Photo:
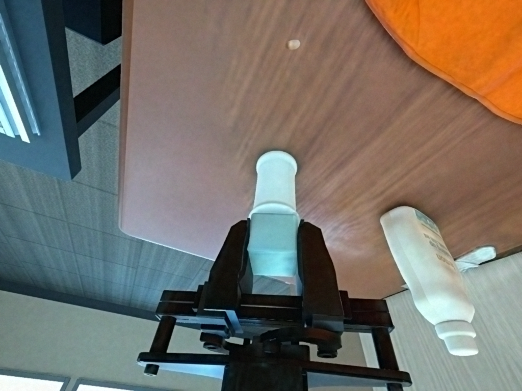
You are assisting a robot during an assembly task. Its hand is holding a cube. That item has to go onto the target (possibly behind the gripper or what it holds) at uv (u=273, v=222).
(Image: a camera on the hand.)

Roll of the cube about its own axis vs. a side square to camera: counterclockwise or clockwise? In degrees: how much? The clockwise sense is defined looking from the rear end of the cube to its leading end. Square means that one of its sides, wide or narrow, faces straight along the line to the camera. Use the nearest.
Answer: 1° counterclockwise
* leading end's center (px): (274, 225)
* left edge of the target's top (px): (247, 220)
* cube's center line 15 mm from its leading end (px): (272, 248)
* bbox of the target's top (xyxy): [248, 205, 300, 236]
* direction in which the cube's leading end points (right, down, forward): [0.07, -0.72, 0.69]
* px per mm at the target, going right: 1.8
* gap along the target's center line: 1.2 mm
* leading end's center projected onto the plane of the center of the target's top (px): (274, 224)
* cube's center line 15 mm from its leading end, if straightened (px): (272, 248)
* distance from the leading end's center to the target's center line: 1.9 mm
